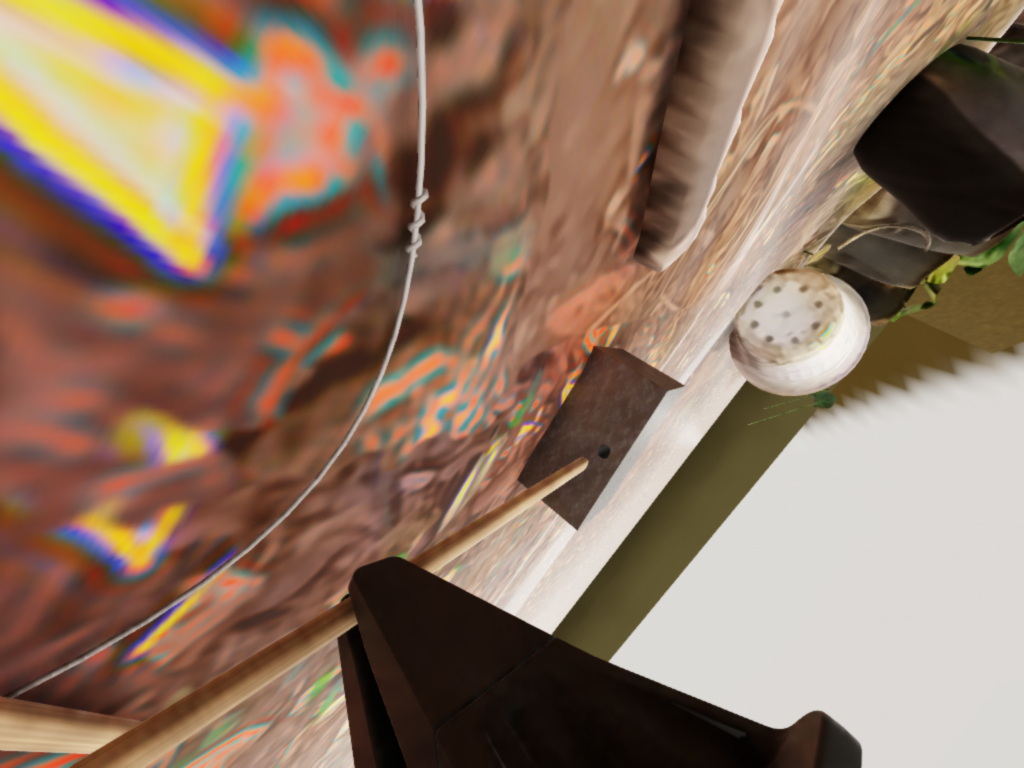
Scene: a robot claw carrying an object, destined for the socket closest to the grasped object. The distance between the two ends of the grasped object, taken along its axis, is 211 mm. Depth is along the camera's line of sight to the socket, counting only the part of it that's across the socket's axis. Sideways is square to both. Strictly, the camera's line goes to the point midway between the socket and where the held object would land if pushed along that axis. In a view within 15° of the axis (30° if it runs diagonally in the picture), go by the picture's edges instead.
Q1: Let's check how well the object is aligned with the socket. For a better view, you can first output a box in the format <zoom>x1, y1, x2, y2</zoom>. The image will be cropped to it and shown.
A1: <zoom>520, 410, 620, 510</zoom>
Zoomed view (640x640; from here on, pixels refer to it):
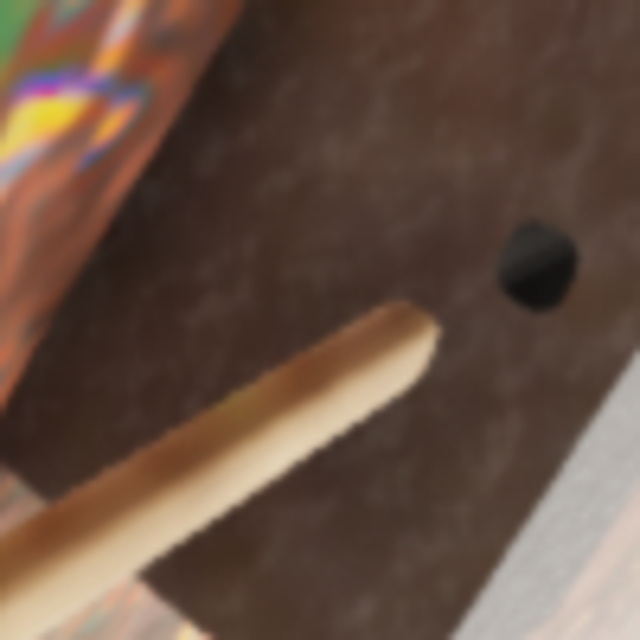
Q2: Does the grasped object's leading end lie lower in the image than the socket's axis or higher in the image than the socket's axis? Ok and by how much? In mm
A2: 0.1 mm lower
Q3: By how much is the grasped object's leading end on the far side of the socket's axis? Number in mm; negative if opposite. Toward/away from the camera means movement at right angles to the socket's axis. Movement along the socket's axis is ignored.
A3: 6.3
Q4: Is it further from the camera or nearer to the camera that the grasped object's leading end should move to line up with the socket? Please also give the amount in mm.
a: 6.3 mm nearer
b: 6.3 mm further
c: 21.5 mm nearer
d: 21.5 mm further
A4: a
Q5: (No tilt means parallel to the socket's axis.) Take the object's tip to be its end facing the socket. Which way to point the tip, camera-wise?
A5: Away from the camera.
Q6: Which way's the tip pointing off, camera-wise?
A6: Toward the camera.
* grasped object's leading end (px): (408, 337)
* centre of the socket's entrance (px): (537, 266)
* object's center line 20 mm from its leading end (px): (279, 420)
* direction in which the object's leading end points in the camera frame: [0.52, -0.09, 0.85]
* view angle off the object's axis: 27 deg
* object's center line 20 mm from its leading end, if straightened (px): (280, 405)
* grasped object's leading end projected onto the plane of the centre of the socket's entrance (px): (462, 308)
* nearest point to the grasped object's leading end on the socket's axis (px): (485, 294)
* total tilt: 3 deg
